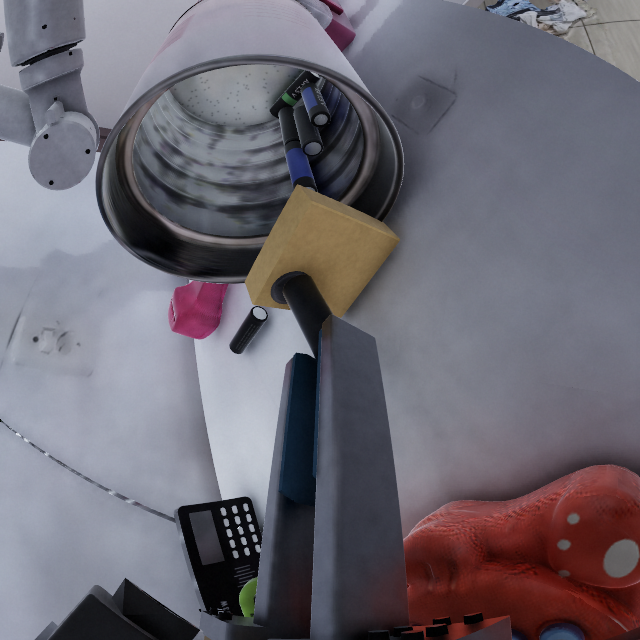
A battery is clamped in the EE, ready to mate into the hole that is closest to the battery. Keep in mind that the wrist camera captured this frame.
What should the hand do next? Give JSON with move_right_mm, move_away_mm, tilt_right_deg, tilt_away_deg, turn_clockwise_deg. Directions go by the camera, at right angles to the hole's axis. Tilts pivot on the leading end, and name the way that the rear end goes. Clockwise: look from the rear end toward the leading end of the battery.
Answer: {"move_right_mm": -2.9, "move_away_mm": 1.9, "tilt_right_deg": -1, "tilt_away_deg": -9, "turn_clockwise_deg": 0}

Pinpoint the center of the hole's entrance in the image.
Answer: (291, 288)

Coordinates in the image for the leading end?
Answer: (296, 283)

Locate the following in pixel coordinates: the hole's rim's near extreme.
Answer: (285, 276)

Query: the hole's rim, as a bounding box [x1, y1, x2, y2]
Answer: [274, 274, 308, 301]

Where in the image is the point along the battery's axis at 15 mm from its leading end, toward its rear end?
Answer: (310, 310)

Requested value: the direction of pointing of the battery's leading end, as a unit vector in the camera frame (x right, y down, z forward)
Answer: [-0.42, -0.78, 0.46]

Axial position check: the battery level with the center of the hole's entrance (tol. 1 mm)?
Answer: yes

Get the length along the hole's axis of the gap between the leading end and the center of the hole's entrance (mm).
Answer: 0.6

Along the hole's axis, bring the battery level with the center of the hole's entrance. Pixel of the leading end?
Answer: (295, 282)
